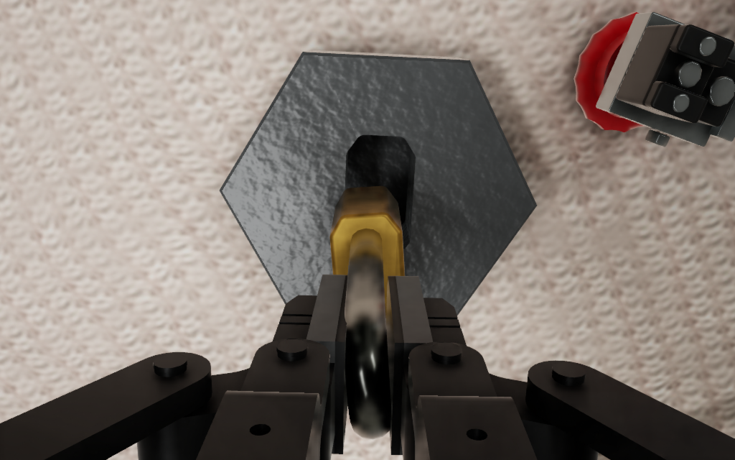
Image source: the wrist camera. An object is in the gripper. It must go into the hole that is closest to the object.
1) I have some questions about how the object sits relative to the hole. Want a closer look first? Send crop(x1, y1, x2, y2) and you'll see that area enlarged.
crop(190, 50, 590, 450)
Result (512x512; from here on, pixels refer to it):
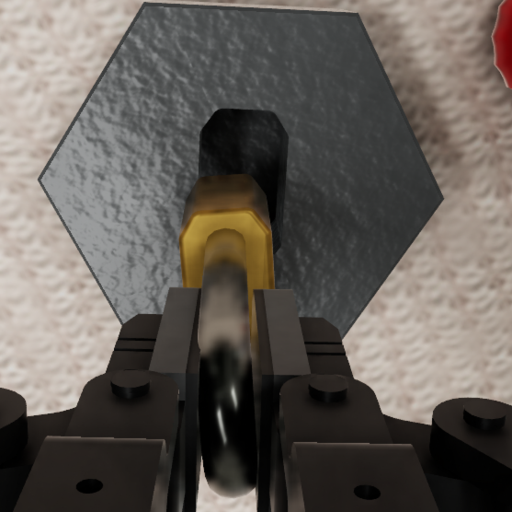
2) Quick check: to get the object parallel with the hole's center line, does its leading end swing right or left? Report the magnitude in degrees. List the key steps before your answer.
Leading end at (229, 248)
50 mm back along its center line: (229, 332)
If it were straight, that would be at (230, 326)
The difference has a component of 1.7 px left
At about 5.57 px/mm, that's 1.7 / 5.57 = 0.3 mm
Its tail end leans asin(0.3 / 50) = 0° that way
=> 0°
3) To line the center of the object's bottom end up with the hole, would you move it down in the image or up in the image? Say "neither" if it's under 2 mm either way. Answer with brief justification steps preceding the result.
Leading end at (229, 248), hole at (241, 189)
Gap along the axis ≈ 4.6 mm
Pushed straight in, it lands at (229, 243)
Its miss has a component of 53.4 px down in the image
Scale that way ≈ 4.13 px/mm
Offset = 53.4 / 4.13 = 12.9 mm
=> up
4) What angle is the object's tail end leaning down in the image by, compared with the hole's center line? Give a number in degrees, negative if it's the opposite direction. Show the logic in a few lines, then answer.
Leading end at (229, 248)
50 mm back along its center line: (229, 332)
If it were straight, that would be at (230, 326)
The difference has a component of 5.6 px down in the image
At about 5.23 px/mm, that's 5.6 / 5.23 = 1.1 mm
Its tail end leans asin(1.1 / 50) = 1° that way, so its leading end points up in the image
=> +1
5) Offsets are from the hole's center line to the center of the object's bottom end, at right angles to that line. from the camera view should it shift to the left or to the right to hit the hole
to the right
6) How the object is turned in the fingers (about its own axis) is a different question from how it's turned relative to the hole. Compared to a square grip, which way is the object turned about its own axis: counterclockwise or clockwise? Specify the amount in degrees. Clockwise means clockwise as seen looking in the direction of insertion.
5° counterclockwise
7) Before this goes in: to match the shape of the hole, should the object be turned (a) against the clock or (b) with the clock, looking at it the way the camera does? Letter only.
b
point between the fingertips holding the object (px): (229, 357)
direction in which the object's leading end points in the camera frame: [0.00, -0.28, 0.96]
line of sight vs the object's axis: 17°
